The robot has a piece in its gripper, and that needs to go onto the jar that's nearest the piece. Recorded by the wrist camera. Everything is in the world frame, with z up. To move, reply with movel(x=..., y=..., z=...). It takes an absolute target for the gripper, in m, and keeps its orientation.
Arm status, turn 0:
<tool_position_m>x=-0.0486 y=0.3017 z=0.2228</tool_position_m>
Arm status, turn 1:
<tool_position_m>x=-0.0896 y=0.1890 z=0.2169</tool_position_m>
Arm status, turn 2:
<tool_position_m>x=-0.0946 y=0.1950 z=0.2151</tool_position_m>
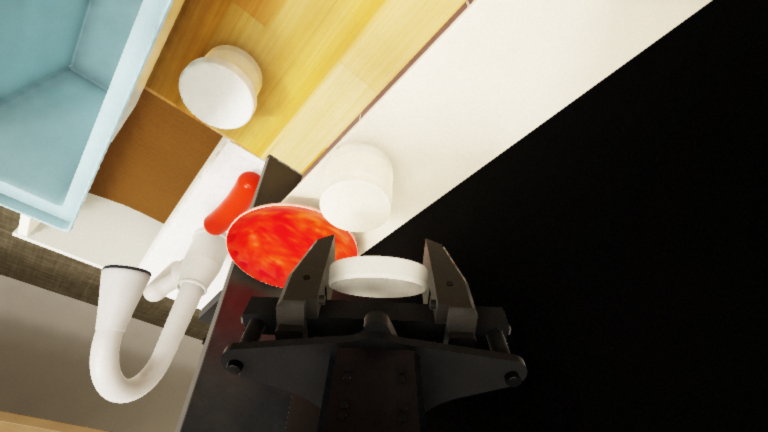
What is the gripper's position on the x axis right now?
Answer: -0.0946 m
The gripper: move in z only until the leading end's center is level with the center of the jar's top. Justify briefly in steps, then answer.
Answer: Now at x=-0.0946 y=0.1950 z=0.2151
Move by x=0.0000 y=0.0000 z=-0.0423
x: -0.0946 + 0.0000 = -0.0946
y: 0.1950 + 0.0000 = 0.1950
z: 0.2151 - 0.0423 = 0.1728
Final answer: movel(x=-0.0946, y=0.1950, z=0.1728)
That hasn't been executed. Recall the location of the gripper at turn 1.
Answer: x=-0.0896 y=0.1890 z=0.2169
